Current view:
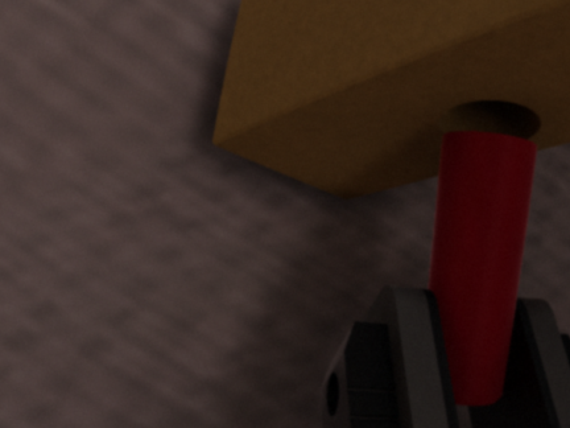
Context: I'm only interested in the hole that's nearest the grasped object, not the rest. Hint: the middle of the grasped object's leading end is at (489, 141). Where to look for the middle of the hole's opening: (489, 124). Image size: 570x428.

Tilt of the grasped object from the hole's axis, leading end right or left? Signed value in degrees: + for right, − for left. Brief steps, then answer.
Leading end at (489, 141)
30 mm back along its center line: (467, 331)
If it were straight, that would be at (489, 333)
The difference has a component of 22.4 px left
At about 6.69 px/mm, that's 22.4 / 6.69 = 3.3 mm
Its rear end leans asin(3.3 / 30) = 6° that way, so its leading end points right
Answer: 6
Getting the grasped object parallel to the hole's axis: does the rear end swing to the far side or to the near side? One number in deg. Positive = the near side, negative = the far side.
15
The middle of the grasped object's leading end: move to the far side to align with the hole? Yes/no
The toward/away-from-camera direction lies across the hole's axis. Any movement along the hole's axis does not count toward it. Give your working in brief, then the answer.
Leading end at (489, 141), hole at (489, 124)
Gap along the axis ≈ 4.0 mm
Pushed straight in, it lands at (489, 118)
Its miss has a component of 6.5 px to the near side
Scale that way ≈ 2.81 px/mm
Offset = 6.5 / 2.81 = 2.3 mm
Answer: yes
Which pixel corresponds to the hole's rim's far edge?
(490, 146)
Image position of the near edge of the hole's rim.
(489, 100)
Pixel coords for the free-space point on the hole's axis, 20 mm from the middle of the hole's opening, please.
(489, 243)
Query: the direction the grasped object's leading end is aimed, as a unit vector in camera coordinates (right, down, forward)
[0.12, -0.99, 0.05]
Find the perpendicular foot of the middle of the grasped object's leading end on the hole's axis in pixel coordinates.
(490, 147)
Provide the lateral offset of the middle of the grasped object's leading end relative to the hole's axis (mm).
2.3
